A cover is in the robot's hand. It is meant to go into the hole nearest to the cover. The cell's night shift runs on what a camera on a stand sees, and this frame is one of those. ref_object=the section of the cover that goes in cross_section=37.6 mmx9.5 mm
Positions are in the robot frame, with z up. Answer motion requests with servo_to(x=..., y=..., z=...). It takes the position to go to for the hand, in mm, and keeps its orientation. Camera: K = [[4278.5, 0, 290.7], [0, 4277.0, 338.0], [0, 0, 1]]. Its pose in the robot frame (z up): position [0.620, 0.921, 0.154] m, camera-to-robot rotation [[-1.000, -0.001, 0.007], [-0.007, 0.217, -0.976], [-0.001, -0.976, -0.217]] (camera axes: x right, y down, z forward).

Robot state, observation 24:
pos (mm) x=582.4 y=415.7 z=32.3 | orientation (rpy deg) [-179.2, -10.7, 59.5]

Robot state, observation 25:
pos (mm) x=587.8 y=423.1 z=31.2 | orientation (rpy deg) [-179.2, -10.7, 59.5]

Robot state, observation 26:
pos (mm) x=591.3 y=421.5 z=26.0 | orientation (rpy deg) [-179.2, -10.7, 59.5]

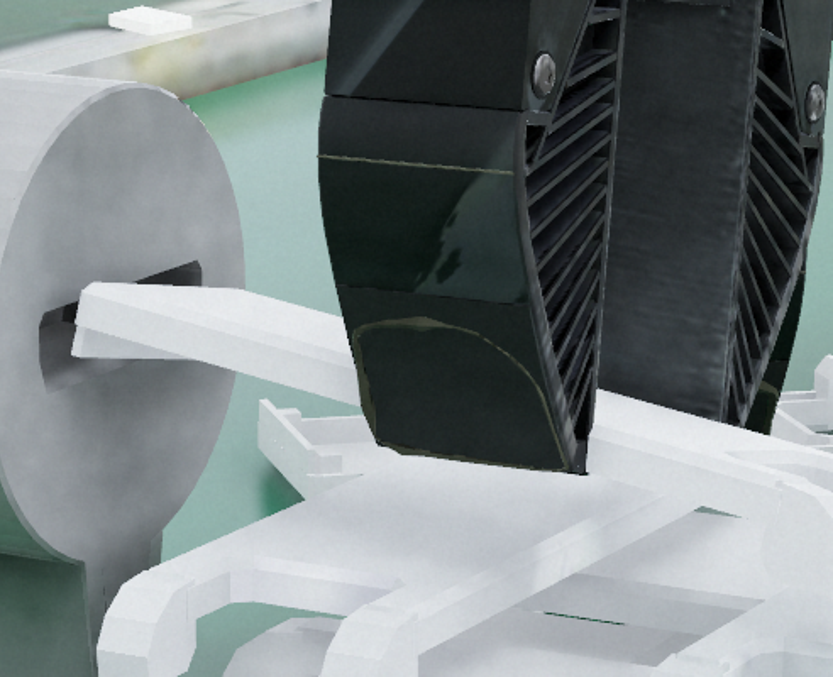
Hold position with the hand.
servo_to(x=591.3, y=421.5, z=26.0)
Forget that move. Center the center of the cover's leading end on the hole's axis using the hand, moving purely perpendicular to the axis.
servo_to(x=592.4, y=423.5, z=25.3)
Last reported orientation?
[-179.2, -10.7, 59.5]
